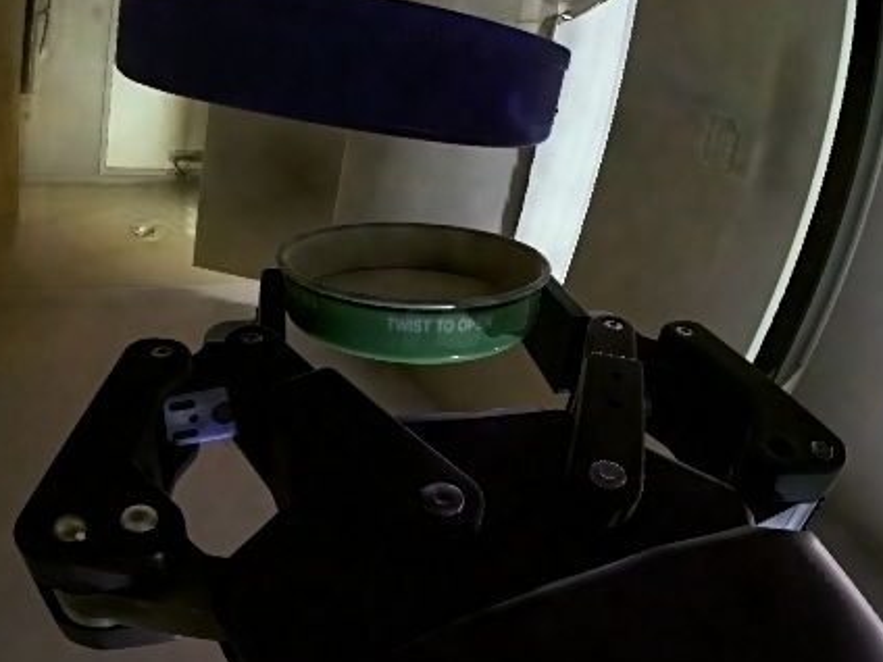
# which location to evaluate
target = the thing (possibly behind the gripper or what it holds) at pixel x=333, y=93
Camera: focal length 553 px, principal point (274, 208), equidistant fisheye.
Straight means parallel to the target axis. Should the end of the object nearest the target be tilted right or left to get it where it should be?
right
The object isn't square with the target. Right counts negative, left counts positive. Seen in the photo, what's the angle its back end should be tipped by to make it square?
10°
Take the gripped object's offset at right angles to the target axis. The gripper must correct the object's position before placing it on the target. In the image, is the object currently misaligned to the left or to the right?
To the right
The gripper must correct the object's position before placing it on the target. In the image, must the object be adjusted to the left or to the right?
To the left
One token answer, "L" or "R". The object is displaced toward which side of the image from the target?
R
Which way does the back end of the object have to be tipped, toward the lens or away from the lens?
Away from the lens
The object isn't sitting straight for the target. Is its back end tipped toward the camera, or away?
Toward
